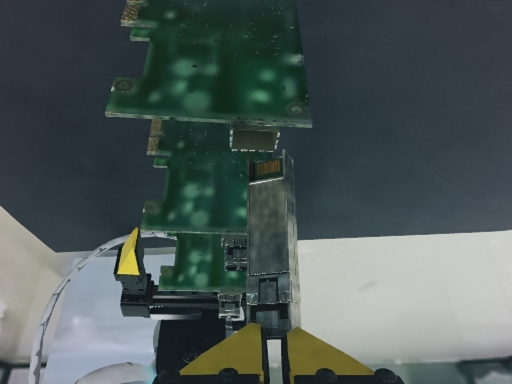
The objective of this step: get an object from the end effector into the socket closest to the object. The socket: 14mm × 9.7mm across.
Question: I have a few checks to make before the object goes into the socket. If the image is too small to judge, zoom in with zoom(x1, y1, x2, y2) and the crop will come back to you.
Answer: zoom(160, 100, 400, 340)
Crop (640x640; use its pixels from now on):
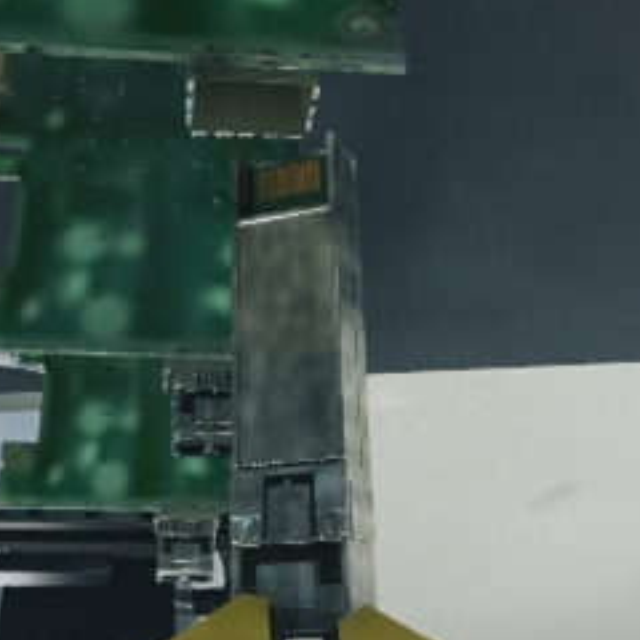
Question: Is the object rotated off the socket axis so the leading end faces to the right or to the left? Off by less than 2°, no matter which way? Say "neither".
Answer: neither
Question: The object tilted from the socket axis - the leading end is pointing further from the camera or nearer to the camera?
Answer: nearer
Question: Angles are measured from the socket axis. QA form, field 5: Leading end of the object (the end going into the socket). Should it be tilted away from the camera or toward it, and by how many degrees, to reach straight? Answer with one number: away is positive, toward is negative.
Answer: 11.2°
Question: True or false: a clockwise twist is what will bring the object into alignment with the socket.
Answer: True
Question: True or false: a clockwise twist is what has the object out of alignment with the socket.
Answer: False
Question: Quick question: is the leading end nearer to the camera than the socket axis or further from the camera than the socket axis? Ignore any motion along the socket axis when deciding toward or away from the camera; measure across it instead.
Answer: further
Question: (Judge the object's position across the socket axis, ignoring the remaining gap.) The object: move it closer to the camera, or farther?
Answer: Closer
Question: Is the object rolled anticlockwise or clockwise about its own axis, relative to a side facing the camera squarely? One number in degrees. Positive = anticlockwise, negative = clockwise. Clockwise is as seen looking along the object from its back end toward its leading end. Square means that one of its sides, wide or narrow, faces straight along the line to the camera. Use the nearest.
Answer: +21.4
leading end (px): [293, 151]
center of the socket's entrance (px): [251, 108]
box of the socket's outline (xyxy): [190, 77, 315, 136]
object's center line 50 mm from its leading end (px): [303, 568]
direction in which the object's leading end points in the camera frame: [-0.01, -0.93, 0.38]
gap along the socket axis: 1 mm
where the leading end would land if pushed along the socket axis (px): [292, 143]
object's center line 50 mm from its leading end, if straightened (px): [312, 549]
